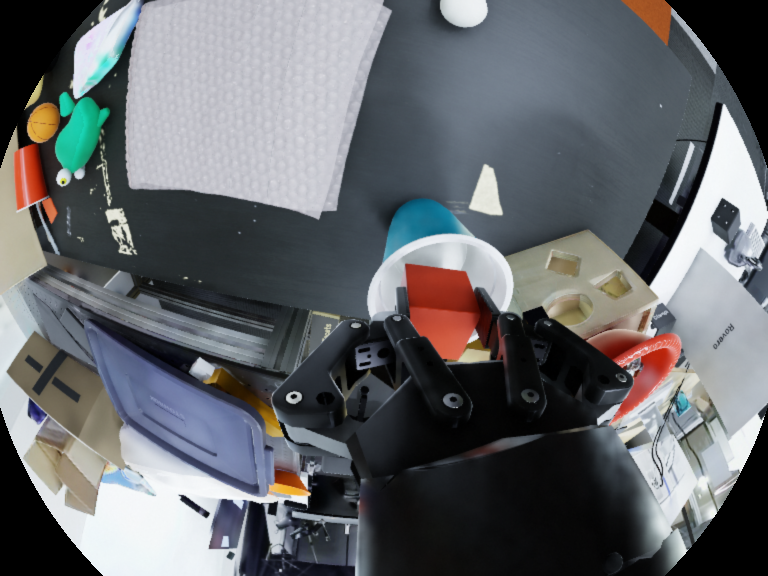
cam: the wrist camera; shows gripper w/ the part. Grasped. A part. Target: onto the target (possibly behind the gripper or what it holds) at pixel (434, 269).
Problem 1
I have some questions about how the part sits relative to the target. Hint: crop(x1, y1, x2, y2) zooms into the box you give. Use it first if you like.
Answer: crop(360, 230, 480, 350)
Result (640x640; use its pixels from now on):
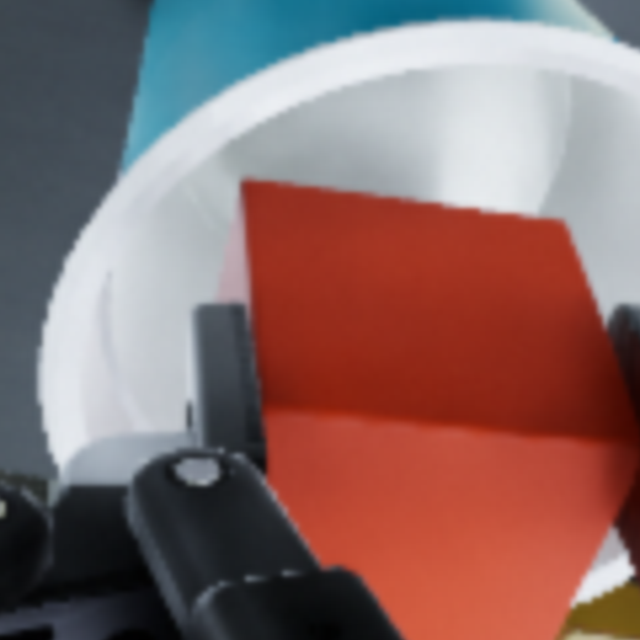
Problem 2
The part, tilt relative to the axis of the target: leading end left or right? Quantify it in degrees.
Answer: right, 1.4 degrees
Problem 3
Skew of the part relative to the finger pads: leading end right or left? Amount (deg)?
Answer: left, 0.7 degrees
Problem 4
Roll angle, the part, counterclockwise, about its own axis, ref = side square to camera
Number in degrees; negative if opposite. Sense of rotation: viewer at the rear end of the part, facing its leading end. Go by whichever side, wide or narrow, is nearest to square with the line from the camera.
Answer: -21.5
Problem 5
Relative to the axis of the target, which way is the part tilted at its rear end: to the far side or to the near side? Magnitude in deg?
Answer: far side, 0.3 degrees
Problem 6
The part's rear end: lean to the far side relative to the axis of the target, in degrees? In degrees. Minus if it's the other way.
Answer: +0.3
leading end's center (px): (370, 328)
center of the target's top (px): (398, 208)
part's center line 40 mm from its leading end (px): (407, 544)
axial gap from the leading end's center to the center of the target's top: 24.1 mm
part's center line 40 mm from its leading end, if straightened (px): (415, 541)
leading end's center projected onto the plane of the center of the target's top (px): (347, 229)
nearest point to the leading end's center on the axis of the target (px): (425, 305)
